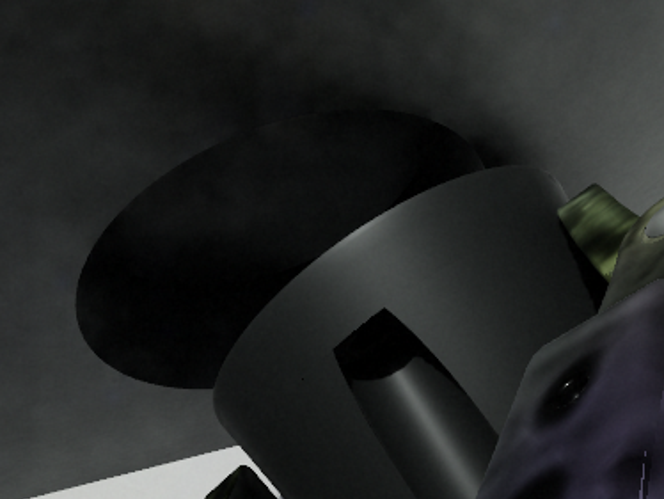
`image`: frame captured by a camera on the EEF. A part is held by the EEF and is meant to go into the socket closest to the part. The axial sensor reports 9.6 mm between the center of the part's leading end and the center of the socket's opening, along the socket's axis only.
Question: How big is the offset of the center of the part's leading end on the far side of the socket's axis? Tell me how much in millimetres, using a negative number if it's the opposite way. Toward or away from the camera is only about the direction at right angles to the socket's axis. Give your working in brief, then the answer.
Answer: Leading end at (402, 307), socket at (302, 266)
Gap along the axis ≈ 9.6 mm
Pushed straight in, it lands at (380, 260)
Its miss has a component of 26.0 px farther from the camera
Scale that way ≈ 3.46 px/mm
Offset = 26.0 / 3.46 = 7.5 mm
Answer: 7.5

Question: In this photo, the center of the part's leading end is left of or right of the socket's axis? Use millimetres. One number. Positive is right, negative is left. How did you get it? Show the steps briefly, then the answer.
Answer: Leading end at (402, 307), socket at (302, 266)
Gap along the axis ≈ 9.6 mm
Pushed straight in, it lands at (380, 260)
Its miss has a component of 74.9 px right
Scale that way ≈ 6.35 px/mm
Offset = 74.9 / 6.35 = 11.8 mm
Answer: 11.8

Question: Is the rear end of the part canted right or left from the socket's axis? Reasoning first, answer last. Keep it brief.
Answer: Leading end at (402, 307)
20 mm back along its center line: (475, 416)
If it were straight, that would be at (455, 421)
The difference has a component of 21.3 px right
At about 7.02 px/mm, that's 21.3 / 7.02 = 3.0 mm
Its rear end leans asin(3.0 / 20) = 9° that way, so its leading end points left
Answer: Right

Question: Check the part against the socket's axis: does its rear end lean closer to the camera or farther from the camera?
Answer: Farther

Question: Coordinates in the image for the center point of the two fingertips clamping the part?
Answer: (444, 376)

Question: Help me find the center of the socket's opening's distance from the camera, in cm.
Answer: 12.9 cm
